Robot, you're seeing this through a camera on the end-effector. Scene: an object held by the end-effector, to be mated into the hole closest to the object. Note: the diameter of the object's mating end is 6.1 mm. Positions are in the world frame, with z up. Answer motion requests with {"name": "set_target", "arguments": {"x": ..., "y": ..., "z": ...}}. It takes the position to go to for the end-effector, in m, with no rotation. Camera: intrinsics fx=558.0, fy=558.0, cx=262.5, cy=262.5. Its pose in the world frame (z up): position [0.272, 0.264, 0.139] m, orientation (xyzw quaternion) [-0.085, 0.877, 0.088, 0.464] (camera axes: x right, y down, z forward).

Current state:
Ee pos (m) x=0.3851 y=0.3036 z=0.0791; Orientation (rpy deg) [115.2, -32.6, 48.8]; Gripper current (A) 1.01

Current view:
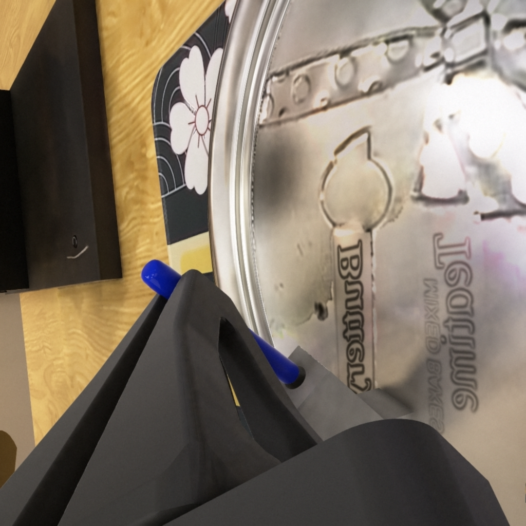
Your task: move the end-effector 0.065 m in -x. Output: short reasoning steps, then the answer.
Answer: Now at x=0.3851 y=0.3036 z=0.0791
Move by x=-0.0650 y=0.0000 z=0.0000
x: 0.3851 - 0.0650 = 0.3201
y: 0.3036 + 0.0000 = 0.3036
z: 0.0791 + 0.0000 = 0.0791
Answer: {"name": "set_target", "arguments": {"x": 0.3201, "y": 0.3036, "z": 0.0791}}
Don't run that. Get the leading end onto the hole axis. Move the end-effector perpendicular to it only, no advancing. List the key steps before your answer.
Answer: Now at x=0.3851 y=0.3036 z=0.0791
Move by x=-0.0003 y=-0.0001 z=0.0000
x: 0.3851 - 0.0003 = 0.3848
y: 0.3036 - 0.0001 = 0.3035
z: 0.0791 + 0.0000 = 0.0791
Answer: {"name": "set_target", "arguments": {"x": 0.3848, "y": 0.3035, "z": 0.0791}}
